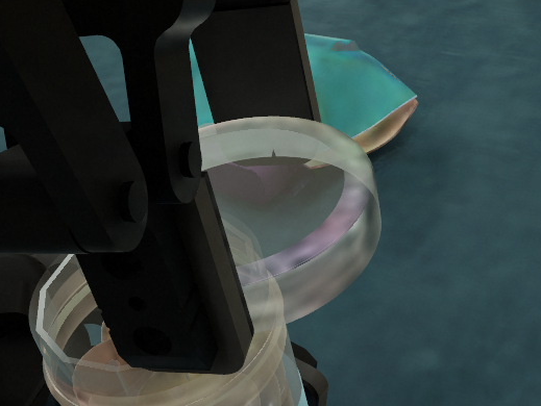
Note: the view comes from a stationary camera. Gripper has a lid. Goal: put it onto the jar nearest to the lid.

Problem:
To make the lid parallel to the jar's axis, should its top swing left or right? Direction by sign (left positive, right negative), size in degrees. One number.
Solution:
0

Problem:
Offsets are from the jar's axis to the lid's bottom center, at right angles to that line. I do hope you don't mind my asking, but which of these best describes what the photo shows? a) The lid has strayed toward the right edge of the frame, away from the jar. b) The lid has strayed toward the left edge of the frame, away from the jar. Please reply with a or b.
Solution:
a

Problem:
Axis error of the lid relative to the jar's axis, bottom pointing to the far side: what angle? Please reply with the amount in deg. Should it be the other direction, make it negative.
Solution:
0

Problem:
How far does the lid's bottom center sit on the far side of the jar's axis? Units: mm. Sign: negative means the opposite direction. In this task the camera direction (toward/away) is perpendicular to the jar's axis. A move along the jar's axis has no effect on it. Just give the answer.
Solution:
-10.5

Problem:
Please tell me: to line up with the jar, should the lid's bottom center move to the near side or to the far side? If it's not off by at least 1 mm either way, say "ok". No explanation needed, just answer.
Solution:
far side

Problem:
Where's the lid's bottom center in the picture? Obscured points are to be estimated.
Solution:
(240, 237)

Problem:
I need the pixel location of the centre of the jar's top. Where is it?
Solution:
(144, 284)

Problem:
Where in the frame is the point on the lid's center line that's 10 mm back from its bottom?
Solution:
(229, 197)

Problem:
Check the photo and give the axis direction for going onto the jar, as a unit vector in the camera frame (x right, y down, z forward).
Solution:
[0.22, 0.77, 0.60]

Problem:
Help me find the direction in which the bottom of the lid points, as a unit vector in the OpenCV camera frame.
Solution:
[0.21, 0.78, 0.59]

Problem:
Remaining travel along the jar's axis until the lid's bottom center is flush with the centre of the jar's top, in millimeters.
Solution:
11.7 mm

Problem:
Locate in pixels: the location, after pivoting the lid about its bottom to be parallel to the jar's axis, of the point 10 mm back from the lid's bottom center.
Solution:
(229, 197)

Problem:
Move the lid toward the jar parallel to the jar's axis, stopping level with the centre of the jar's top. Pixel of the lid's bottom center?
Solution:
(253, 280)

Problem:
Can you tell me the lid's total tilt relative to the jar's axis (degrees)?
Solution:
0
